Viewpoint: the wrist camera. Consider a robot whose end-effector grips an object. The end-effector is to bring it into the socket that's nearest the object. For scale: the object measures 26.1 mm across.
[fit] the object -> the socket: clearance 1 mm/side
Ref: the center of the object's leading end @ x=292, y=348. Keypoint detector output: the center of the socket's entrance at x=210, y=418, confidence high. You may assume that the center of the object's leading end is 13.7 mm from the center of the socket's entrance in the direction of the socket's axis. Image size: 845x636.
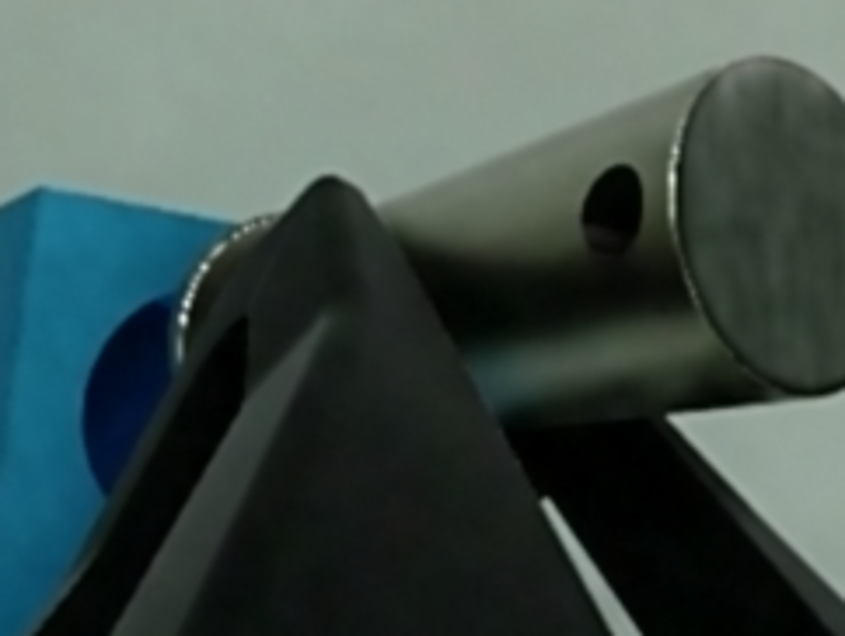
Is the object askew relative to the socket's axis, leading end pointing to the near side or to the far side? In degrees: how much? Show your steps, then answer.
If it were straight, the object would be seen about 24° from end-on
It's seen about 26° from end-on
Its back end leans 26 - 24 = 2° to the far side, so its leading end points to the near side
So: near side, 2°
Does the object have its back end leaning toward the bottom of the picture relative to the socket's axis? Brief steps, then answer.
Leading end at x=292, y=348
50 mm back along its center line: x=634, y=264
If it were straight, that would be at x=614, y=361
The difference has a component of 99.6 px toward the top of the picture
At about 15.79 px/mm, that's 99.6 / 15.79 = 6.3 mm
Its back end leans asin(6.3 / 50) = 7° that way, so its leading end points toward the bottom of the picture
So: no
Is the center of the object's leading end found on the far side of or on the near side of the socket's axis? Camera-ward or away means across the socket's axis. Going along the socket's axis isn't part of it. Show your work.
Leading end at x=292, y=348, socket at x=210, y=418
Gap along the axis ≈ 13.7 mm
Pushed straight in, it lands at x=241, y=346
Its miss has a component of 22.8 px to the far side
Scale that way ≈ 8.79 px/mm
Offset = 22.8 / 8.79 = 2.6 mm
So: far side
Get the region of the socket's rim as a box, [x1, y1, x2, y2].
[82, 287, 329, 549]
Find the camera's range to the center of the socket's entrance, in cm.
13.5 cm
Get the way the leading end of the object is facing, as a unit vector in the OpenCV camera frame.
[-0.50, 0.13, 0.85]
